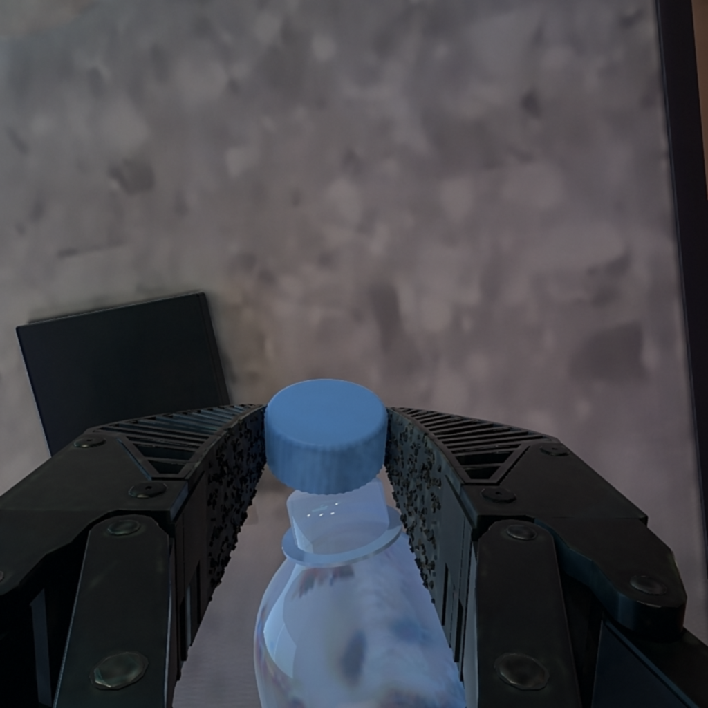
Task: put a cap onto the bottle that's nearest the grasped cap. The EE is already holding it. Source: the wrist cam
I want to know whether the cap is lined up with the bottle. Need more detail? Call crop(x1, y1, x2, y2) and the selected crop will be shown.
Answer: crop(260, 340, 460, 540)
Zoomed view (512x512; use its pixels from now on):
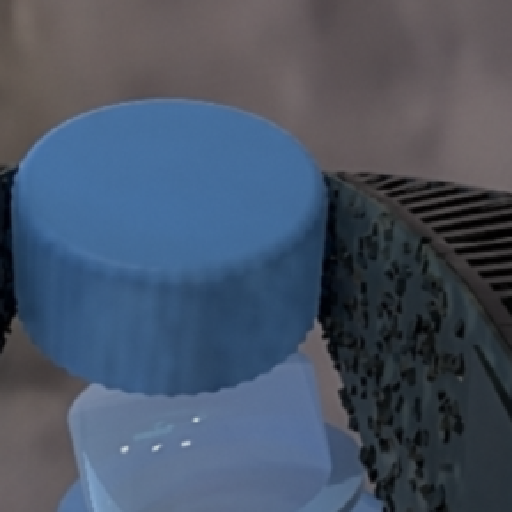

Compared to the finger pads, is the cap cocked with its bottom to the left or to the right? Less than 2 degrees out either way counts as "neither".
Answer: neither

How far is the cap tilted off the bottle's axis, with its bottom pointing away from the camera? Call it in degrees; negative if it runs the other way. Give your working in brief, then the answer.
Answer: If it were straight, the cap would be seen about 71° from end-on
It's seen about 51° from end-on
Its upper end leans 71 - 51 = 20° nearer to the camera, so its bottom points further from the camera
Final answer: 20

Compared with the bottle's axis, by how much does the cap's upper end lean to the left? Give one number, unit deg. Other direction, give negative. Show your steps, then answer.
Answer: Bottom at x=168, y=291
10 mm back along its center line: x=170, y=209
If it were straight, that would be at x=149, y=196
The difference has a component of 17.7 px to the right
At about 10.25 px/mm, that's 17.7 / 10.25 = 1.7 mm
Its upper end leans asin(1.7 / 10) = 10° that way, so its bottom points to the left
Final answer: -10
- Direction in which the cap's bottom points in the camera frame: [-0.04, 0.87, 0.48]
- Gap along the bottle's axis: 10.6 mm
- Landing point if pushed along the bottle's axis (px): x=188, y=389
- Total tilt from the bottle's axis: 23 degrees
